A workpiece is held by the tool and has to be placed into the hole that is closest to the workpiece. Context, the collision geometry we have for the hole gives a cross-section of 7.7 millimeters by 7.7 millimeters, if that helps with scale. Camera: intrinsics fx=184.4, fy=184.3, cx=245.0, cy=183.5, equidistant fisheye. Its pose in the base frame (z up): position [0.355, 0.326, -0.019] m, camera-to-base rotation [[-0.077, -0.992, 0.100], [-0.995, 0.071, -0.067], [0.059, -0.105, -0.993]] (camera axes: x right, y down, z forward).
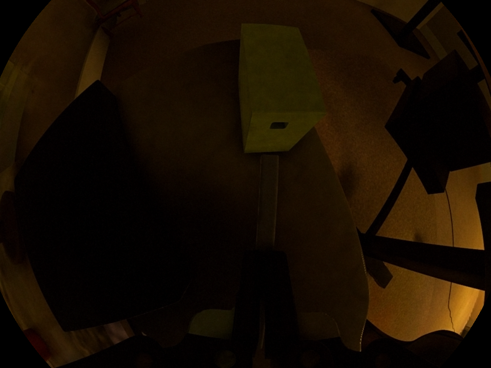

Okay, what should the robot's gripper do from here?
Swing the workpiece's back end 8° to the right, pivoting on its leading end. Turn it 5° clockwise, as seen from its back end. Move the workpiece 6 mm to the right and 3 mm away from the viewer. Then slide it straight in.
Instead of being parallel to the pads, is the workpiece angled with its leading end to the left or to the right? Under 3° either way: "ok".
ok
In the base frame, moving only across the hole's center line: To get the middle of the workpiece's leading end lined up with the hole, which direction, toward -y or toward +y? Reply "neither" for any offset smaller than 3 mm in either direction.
-y
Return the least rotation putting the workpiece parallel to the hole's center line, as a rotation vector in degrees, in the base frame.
[0, 2, 8]
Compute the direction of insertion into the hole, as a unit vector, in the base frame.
[1.00, 0.00, 0.00]
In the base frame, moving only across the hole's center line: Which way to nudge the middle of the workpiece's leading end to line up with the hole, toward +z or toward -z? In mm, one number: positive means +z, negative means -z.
-1
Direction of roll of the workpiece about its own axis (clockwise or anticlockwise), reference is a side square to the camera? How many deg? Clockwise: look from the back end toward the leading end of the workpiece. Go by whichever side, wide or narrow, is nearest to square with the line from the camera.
Hard to tell from this view: probably between 26° clockwise and 2° anticlockwise. I'd look again from closer, or from another side.
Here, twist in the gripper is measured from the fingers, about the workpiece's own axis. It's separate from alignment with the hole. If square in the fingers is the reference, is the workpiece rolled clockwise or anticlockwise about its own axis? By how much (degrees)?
Can't tell exactly from this view: probably between 26° clockwise and 2° anticlockwise. I'd look again from closer, or from another side.
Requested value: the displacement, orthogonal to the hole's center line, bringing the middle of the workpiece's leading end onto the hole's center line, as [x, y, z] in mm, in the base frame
[0.0, -6.2, -1.5]
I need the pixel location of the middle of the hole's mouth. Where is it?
(278, 125)
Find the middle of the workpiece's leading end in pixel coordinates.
(269, 156)
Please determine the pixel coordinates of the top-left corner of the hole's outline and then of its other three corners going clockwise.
(272, 122), (289, 122), (284, 128), (268, 129)
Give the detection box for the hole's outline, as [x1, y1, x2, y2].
[268, 122, 289, 129]
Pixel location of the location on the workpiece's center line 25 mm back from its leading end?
(266, 217)
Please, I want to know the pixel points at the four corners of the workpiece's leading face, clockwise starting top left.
(261, 154), (279, 155), (276, 159), (260, 158)
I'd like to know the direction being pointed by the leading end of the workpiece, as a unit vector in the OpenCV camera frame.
[0.06, -1.00, 0.08]
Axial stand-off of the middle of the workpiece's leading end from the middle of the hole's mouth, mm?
15 mm
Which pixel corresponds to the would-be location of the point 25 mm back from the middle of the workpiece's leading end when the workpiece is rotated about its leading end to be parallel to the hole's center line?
(274, 217)
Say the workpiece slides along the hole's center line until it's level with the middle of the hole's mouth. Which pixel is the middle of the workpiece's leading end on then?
(265, 124)
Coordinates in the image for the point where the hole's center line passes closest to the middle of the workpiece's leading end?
(283, 157)
